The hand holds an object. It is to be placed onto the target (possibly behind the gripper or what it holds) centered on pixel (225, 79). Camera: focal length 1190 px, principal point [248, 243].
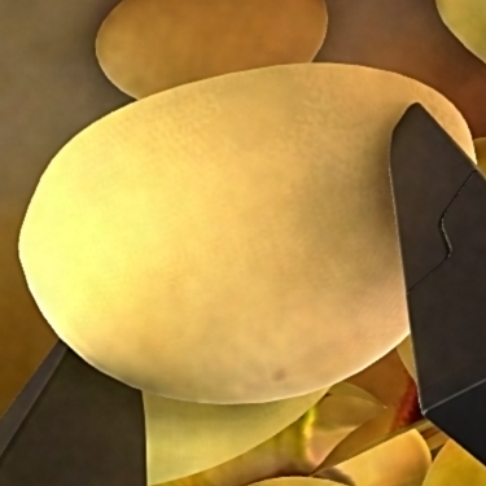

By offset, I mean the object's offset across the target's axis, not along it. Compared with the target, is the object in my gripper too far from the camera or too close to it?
It's too close to the camera.

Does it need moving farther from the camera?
Yes.

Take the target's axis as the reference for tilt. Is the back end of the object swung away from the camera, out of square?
Yes

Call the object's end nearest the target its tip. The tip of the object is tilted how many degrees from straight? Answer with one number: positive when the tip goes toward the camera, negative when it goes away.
+5°

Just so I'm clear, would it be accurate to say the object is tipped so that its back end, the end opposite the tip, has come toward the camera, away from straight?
No

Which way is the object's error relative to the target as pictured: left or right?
Left
